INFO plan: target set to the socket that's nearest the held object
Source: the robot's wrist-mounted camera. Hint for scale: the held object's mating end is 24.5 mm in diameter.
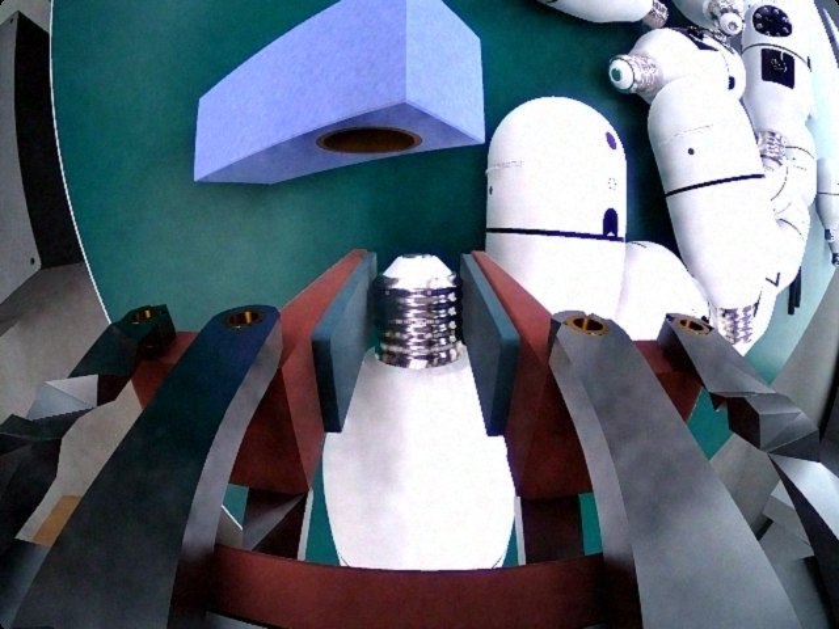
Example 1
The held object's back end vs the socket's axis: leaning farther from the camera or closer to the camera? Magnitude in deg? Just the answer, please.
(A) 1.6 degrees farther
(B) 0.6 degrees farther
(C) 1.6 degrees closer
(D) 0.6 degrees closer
A

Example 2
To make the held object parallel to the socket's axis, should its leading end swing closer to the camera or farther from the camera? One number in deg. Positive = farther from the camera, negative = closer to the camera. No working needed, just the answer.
1.6

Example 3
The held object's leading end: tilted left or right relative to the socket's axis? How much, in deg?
0.5 degrees left

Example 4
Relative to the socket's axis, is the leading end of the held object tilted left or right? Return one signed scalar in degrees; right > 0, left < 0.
-0.5
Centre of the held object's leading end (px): (417, 254)
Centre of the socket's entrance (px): (369, 142)
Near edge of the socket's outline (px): (365, 128)
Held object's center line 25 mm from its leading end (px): (418, 344)
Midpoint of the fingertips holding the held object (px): (418, 284)
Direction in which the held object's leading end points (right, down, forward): [-0.01, -0.97, -0.24]
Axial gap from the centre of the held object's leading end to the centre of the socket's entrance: 32.0 mm
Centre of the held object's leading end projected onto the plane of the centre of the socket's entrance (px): (416, 137)
